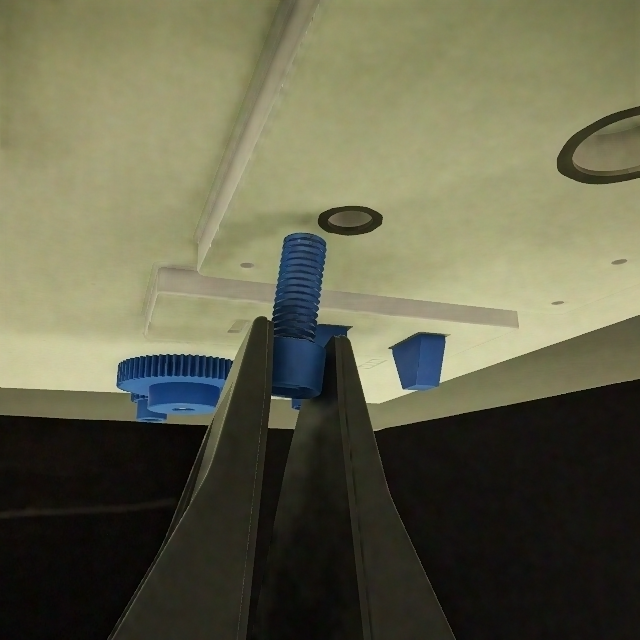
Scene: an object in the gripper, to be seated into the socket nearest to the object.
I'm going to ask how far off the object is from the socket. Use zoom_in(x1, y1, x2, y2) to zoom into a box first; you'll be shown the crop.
zoom_in(150, 90, 470, 410)
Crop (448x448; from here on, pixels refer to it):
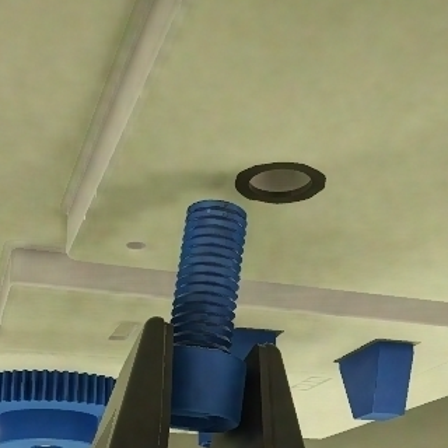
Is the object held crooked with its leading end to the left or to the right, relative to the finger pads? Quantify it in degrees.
1° left
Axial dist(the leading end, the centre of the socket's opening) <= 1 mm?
no
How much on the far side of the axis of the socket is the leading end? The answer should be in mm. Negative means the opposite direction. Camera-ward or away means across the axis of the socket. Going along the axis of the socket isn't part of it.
-3.9
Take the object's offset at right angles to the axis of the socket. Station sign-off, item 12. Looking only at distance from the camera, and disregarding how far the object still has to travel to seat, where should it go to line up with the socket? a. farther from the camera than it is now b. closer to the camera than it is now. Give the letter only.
a
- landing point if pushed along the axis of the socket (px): (217, 172)
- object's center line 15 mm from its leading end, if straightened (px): (218, 320)
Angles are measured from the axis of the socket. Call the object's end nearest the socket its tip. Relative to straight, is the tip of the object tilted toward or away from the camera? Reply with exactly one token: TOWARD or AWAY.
AWAY
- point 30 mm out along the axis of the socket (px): (287, 394)
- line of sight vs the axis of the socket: 64°
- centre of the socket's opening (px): (280, 183)
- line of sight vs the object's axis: 64°
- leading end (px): (217, 213)
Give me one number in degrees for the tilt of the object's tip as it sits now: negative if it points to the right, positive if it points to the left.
-7°
